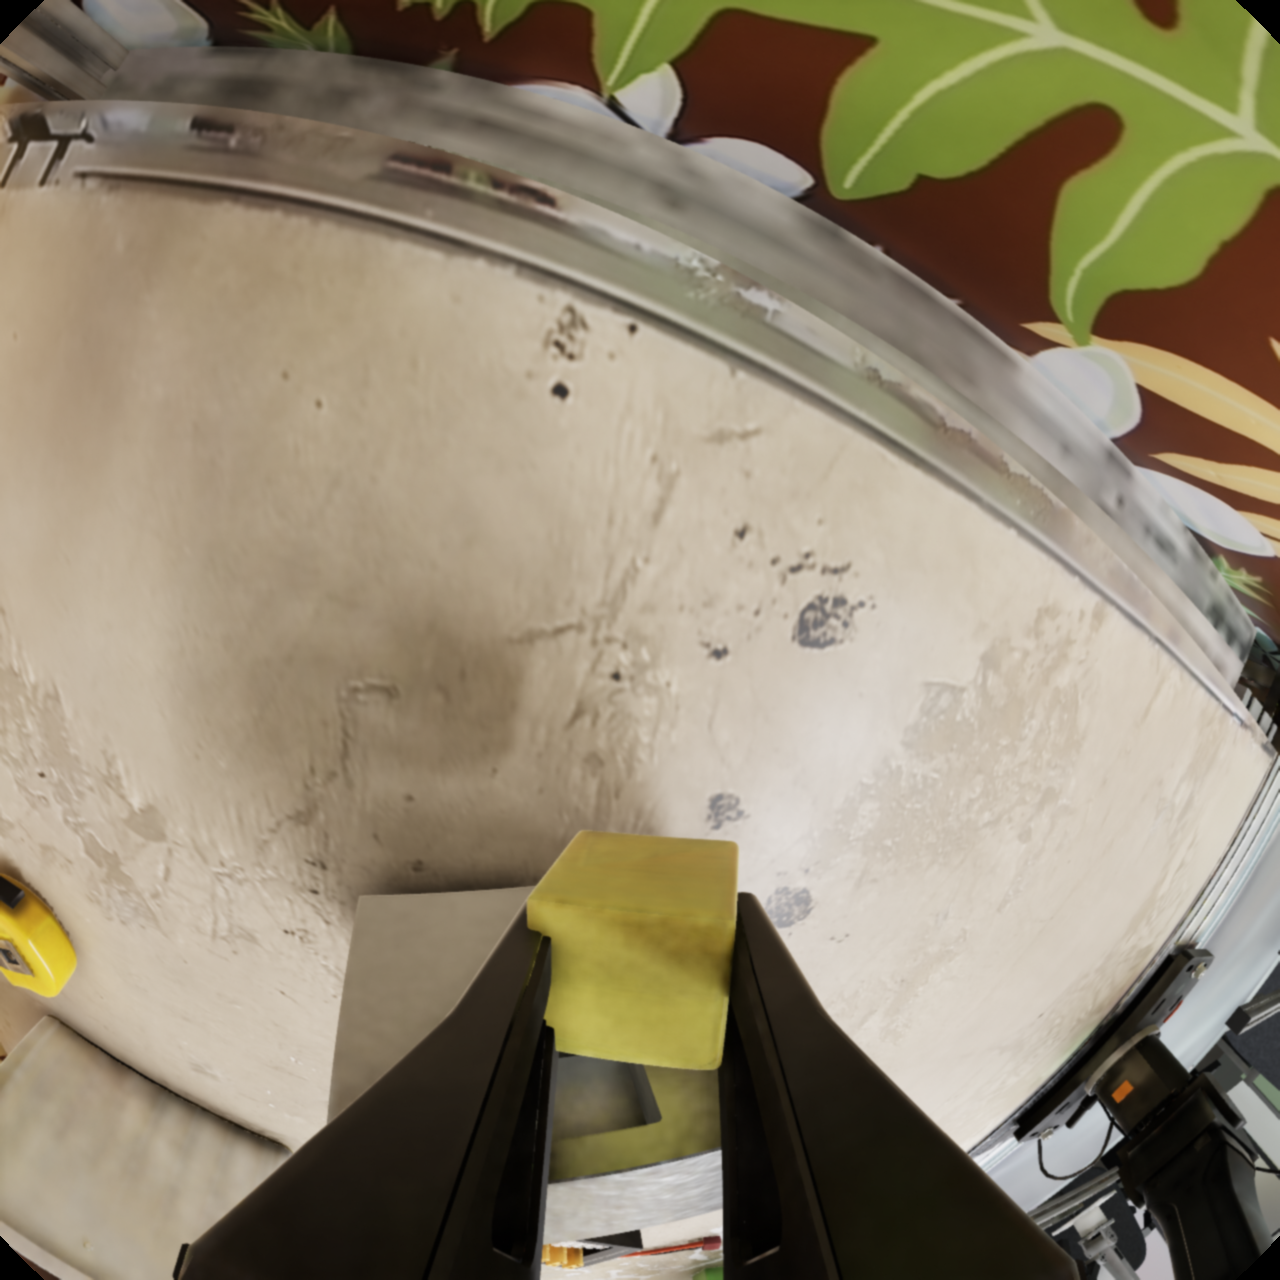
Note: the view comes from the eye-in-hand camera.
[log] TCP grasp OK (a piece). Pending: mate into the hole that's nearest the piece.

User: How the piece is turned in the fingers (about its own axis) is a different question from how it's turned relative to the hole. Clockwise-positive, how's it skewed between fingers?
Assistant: +10°

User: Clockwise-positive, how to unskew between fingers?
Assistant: -10°

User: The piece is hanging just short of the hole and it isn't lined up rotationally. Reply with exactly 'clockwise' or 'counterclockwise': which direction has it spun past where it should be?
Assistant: clockwise

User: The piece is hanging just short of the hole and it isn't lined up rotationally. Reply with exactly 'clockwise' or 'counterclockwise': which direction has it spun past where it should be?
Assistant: clockwise

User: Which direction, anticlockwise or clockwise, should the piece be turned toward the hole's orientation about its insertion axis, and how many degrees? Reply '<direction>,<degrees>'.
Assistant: anticlockwise,25

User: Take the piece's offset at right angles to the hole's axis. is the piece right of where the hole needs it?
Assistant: yes

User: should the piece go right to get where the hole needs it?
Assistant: no

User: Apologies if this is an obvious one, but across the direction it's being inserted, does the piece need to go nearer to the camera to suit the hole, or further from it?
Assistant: nearer

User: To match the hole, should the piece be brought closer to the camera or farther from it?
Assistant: Closer

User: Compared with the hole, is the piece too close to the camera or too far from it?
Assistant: Too far

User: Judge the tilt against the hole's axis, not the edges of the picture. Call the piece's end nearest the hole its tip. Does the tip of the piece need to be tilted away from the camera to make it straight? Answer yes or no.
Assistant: yes
